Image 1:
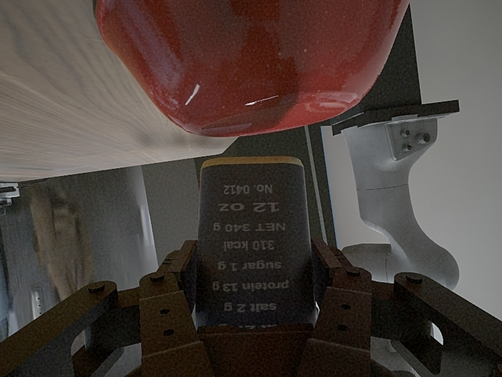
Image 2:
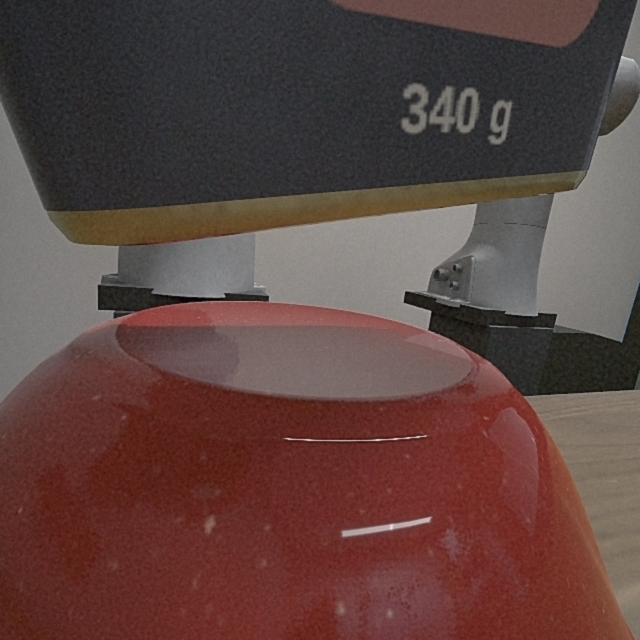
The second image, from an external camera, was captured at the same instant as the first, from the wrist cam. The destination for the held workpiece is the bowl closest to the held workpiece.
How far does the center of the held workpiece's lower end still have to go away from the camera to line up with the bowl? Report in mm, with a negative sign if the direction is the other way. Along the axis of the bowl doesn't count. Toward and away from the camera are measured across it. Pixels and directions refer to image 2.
13.9
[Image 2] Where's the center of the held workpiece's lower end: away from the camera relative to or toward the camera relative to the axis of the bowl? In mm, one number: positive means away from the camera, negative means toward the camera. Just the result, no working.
-13.9
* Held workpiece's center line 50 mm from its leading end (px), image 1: (253, 270)
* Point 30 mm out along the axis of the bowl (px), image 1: (278, 175)
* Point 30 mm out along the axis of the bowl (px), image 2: (315, 209)
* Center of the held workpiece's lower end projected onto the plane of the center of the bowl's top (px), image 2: (331, 347)
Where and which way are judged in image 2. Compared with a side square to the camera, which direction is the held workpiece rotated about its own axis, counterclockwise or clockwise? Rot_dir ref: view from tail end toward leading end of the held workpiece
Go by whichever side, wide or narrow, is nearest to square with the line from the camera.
Counterclockwise
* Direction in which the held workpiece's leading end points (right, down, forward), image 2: [0.05, 0.91, 0.41]
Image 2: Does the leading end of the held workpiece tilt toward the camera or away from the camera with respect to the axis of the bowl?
Away
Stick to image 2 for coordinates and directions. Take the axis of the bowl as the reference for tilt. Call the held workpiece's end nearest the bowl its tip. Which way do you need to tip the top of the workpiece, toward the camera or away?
away
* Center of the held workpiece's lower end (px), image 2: (349, 203)
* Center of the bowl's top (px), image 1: (270, 122)
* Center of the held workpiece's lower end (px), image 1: (251, 180)
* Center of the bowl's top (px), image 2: (302, 329)
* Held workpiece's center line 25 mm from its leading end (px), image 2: (347, 48)
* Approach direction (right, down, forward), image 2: [-0.11, 0.98, 0.19]
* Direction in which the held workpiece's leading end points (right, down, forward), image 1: [-0.02, -0.98, 0.20]
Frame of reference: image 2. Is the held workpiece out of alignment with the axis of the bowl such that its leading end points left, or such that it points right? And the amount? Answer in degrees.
Right, 9°
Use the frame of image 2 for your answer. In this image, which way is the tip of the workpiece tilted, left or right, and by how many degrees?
Right, 9 degrees
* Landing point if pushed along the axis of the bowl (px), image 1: (243, 126)
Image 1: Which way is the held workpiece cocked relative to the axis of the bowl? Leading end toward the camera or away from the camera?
Away
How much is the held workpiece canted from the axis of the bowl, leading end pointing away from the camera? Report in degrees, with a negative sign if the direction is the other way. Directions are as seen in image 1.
15
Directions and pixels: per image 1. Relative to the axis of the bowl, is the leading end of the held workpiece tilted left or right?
Right
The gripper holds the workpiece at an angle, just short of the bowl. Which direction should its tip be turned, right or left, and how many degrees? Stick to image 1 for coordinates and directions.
Left, 6 degrees
